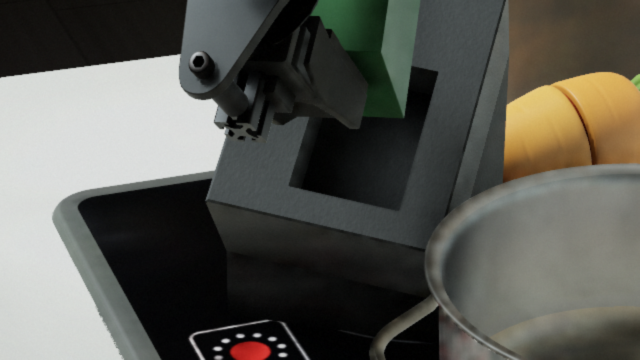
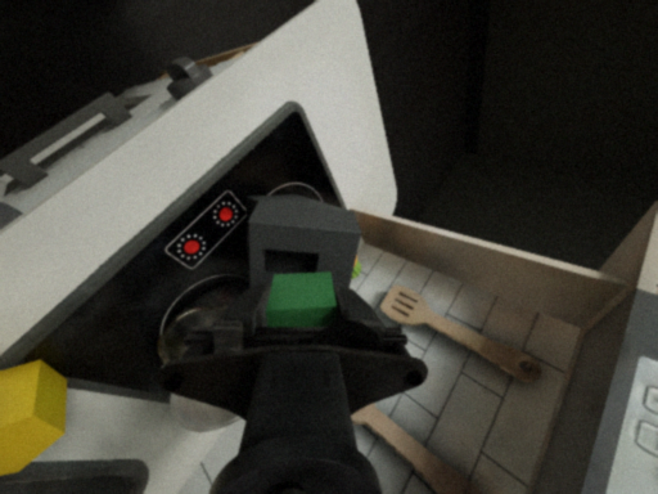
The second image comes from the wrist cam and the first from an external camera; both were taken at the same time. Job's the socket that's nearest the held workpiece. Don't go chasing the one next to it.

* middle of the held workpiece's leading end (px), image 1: (363, 51)
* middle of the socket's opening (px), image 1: (364, 128)
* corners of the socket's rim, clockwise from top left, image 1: (330, 48), (438, 71), (399, 211), (288, 186)
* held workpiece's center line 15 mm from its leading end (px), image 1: (353, 24)
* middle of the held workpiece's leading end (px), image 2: (303, 289)
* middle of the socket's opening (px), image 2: (289, 268)
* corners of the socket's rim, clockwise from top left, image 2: (261, 248), (319, 253), (314, 286), (261, 283)
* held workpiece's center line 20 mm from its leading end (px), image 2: (303, 308)
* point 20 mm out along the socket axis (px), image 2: (287, 285)
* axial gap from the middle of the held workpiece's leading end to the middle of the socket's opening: 25 mm
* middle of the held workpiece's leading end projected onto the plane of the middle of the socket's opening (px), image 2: (304, 268)
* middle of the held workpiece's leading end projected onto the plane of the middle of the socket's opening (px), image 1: (371, 91)
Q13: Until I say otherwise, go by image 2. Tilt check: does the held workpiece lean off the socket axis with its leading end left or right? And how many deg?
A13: 0°
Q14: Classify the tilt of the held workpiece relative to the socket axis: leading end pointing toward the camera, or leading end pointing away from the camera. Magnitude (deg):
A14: 5° away
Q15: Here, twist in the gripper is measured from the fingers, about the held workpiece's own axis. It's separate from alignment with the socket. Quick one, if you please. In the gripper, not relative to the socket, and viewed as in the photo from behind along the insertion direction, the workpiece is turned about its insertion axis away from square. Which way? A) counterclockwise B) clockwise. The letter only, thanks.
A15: A
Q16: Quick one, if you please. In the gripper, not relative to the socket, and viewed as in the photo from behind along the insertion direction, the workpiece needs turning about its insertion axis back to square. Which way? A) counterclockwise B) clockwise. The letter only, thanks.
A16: B
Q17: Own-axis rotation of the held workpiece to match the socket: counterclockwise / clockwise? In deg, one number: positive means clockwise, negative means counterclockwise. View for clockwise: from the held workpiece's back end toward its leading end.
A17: 8
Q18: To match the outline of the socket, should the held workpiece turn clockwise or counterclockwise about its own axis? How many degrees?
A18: 8° clockwise
